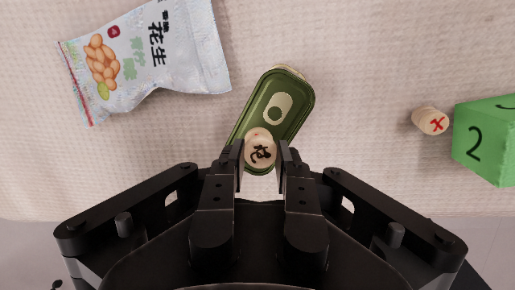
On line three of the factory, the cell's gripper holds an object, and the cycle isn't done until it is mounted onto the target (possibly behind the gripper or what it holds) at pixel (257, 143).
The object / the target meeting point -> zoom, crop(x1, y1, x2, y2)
crop(210, 80, 310, 180)
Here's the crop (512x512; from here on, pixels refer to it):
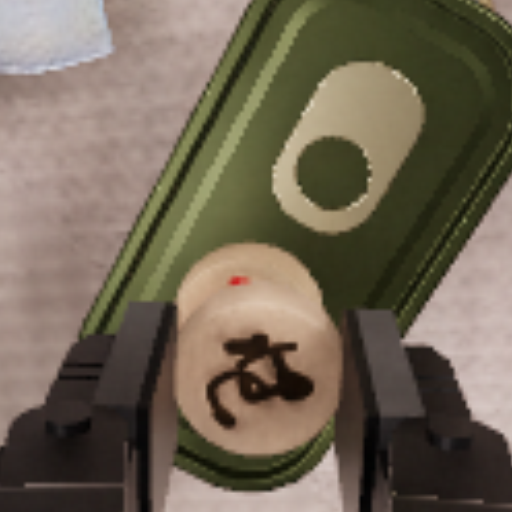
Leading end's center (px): x=258, y=355
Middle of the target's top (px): x=245, y=328
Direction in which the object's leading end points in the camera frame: [0.02, -0.36, 0.93]
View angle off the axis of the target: 23.1°
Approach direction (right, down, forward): [0.13, -0.38, 0.92]
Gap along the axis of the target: 0.0183 m
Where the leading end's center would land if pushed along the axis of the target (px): x=271, y=310
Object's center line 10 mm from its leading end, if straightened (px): x=250, y=384

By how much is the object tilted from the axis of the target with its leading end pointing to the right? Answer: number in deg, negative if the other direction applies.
-5.6

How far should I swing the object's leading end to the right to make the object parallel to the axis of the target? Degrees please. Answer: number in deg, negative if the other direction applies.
5.6

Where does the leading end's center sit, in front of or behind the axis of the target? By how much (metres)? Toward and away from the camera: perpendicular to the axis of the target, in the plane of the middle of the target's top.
In front, 0.0043 m

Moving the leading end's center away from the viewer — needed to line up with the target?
Yes

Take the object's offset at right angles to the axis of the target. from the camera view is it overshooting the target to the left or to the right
to the right
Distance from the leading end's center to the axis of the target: 0.0054 m
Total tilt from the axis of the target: 6.3°
